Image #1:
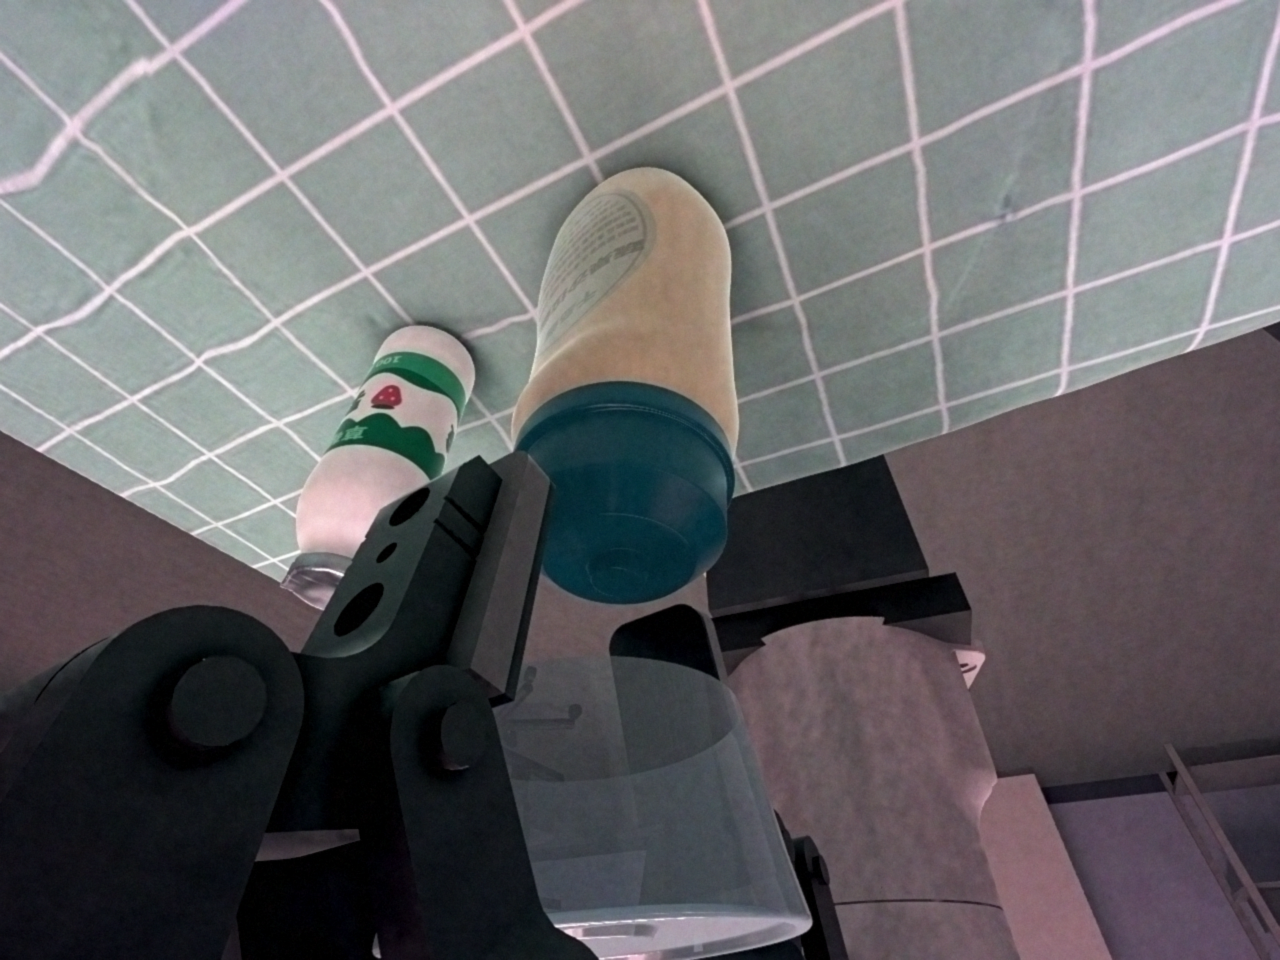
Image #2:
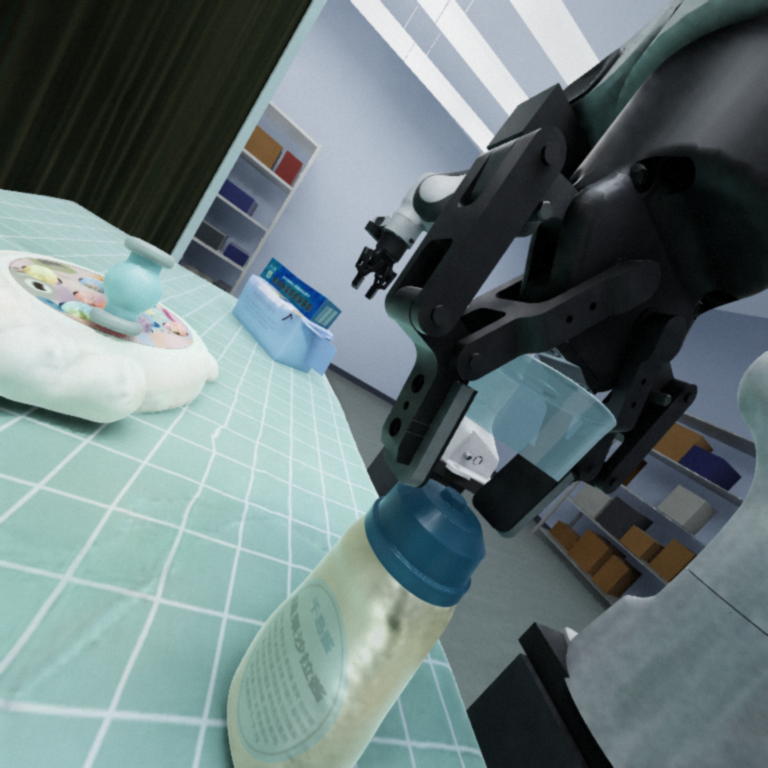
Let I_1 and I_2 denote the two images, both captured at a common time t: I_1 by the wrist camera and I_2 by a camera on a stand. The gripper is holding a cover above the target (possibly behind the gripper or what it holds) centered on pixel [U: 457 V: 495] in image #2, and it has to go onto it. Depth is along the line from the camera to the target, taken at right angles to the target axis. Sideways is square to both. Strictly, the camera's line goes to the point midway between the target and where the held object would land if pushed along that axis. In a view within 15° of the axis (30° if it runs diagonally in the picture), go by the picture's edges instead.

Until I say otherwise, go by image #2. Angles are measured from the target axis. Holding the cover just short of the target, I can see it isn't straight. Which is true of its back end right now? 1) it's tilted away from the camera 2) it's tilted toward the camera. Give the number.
1

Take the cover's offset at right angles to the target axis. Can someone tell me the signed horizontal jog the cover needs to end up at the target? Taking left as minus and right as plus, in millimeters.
+1 mm

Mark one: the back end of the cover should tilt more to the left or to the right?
right

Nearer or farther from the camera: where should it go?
farther

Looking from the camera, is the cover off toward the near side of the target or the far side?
Near side

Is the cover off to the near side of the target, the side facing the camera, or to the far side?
near
